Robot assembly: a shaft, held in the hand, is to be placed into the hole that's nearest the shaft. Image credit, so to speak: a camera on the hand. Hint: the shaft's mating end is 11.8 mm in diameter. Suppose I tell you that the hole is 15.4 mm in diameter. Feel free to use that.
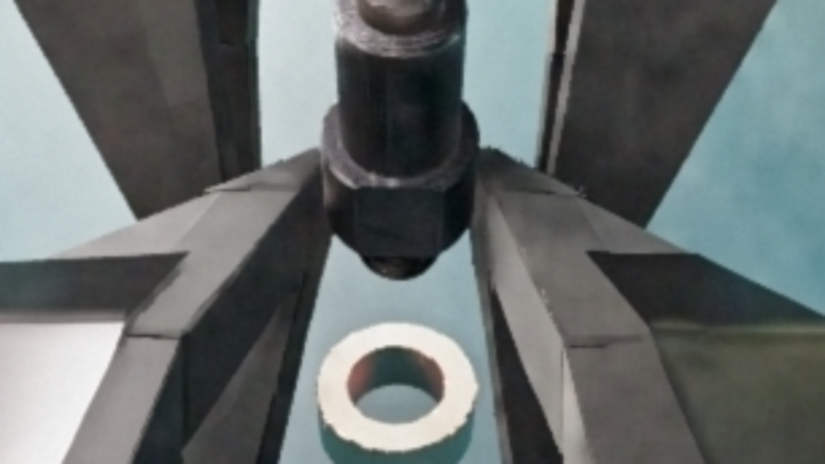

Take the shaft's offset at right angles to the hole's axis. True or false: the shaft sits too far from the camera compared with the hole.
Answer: True
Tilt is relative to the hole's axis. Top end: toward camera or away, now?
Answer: toward
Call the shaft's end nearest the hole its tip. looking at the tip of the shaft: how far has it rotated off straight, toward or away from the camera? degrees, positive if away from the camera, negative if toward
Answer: +11°
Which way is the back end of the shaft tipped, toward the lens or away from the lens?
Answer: Toward the lens
